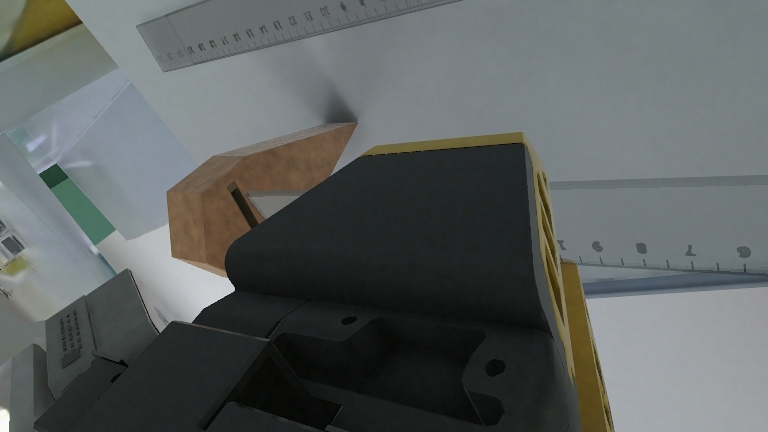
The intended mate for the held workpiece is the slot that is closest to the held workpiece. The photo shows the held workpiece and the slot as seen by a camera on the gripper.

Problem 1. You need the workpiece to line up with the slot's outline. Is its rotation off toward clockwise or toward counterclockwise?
It's off toward counterclockwise.

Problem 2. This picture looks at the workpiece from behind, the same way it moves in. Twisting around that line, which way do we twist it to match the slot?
Clockwise.

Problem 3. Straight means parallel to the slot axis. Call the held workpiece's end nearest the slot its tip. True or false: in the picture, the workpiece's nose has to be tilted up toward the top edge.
True

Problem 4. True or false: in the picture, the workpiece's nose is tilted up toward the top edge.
False

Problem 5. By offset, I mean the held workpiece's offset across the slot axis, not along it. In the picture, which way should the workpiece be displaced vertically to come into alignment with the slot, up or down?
Down

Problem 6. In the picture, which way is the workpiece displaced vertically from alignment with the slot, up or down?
Up

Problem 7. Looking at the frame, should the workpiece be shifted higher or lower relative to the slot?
Lower

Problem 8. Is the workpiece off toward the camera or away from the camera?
toward the camera

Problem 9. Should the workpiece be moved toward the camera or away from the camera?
away from the camera

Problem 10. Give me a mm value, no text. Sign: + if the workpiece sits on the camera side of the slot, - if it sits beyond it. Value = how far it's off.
6
